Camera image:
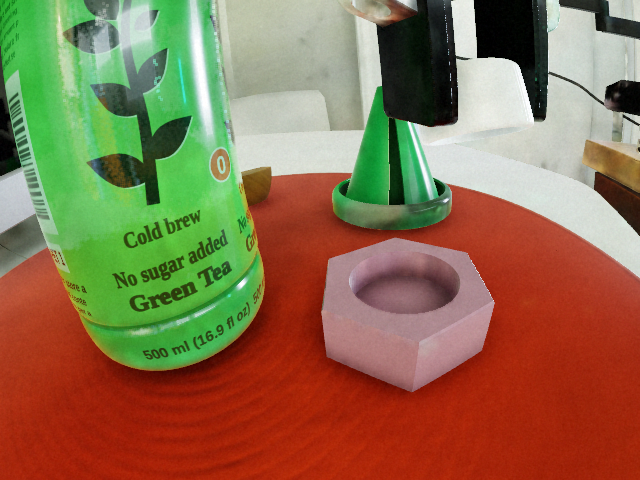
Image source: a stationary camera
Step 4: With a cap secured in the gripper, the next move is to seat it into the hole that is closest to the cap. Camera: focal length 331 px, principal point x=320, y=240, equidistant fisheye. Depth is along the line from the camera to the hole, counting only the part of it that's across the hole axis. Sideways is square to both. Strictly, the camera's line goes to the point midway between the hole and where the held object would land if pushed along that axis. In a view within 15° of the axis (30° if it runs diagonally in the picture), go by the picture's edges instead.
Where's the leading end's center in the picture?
x=478, y=135
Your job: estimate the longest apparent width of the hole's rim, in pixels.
111
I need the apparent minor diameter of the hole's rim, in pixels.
63
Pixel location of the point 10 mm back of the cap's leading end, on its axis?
x=470, y=98
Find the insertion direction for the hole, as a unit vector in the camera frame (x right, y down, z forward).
[0.09, 0.89, 0.44]
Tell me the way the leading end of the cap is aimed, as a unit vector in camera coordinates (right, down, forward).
[0.21, 0.97, 0.14]
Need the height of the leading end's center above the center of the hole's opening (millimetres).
39.5
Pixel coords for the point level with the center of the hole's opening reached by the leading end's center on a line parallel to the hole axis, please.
x=466, y=268
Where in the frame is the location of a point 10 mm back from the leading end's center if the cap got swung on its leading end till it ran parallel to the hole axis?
x=479, y=97
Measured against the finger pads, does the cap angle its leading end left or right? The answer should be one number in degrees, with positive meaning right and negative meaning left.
0
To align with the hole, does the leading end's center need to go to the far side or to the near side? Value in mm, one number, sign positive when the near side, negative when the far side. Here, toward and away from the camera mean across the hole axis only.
8.3
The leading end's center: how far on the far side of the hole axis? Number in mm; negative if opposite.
8.3
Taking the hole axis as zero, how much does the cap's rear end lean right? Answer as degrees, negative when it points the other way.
-13
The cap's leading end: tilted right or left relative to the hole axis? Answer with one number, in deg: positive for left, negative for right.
-13
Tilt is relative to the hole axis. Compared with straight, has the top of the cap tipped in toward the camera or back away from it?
It has tipped 14 degrees back away from the camera.
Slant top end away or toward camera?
toward
